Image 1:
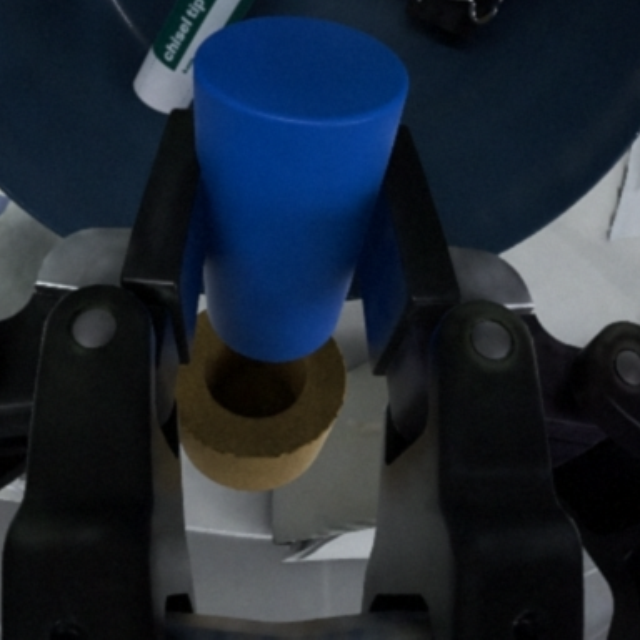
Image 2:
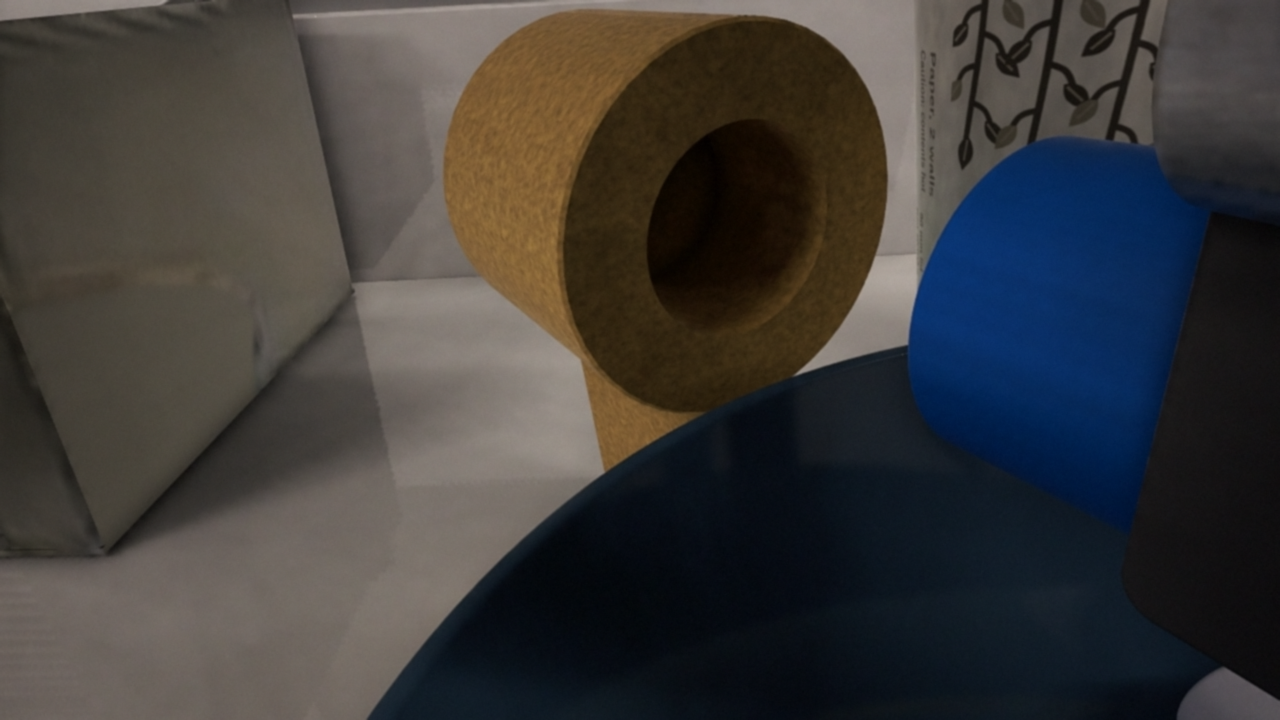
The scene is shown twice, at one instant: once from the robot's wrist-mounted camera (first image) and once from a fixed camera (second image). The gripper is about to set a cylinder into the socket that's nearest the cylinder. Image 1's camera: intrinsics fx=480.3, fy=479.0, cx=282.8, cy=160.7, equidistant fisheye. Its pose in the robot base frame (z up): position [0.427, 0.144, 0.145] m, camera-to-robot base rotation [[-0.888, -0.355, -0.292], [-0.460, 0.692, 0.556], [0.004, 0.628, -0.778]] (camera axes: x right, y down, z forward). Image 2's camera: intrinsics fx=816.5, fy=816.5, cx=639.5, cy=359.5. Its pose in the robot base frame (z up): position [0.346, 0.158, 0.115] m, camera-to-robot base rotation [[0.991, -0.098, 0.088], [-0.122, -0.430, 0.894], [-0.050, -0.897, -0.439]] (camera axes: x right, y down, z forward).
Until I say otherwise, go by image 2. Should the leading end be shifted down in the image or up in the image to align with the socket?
down
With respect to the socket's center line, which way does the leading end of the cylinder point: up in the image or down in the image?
down
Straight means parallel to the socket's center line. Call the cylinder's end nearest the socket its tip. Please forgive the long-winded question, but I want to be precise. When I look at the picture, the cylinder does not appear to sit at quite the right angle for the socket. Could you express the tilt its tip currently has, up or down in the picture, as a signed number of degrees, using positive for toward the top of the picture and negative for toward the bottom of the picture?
-2°
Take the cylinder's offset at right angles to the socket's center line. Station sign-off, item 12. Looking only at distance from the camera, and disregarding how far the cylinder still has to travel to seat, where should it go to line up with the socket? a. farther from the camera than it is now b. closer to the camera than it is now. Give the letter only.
a
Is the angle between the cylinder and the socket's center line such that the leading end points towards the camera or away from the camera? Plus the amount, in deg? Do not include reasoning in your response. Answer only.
1° away
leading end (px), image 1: [273, 303]
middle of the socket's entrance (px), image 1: [255, 371]
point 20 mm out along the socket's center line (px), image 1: [257, 340]
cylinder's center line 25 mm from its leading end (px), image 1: [282, 230]
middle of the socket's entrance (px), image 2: [742, 232]
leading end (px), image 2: [1020, 299]
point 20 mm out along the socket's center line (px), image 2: [838, 271]
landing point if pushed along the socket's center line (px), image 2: [727, 197]
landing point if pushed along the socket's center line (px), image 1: [263, 388]
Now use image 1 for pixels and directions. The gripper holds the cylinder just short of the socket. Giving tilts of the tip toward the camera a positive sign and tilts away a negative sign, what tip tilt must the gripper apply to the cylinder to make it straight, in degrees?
+2°
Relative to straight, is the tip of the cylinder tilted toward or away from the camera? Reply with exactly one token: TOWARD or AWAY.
AWAY
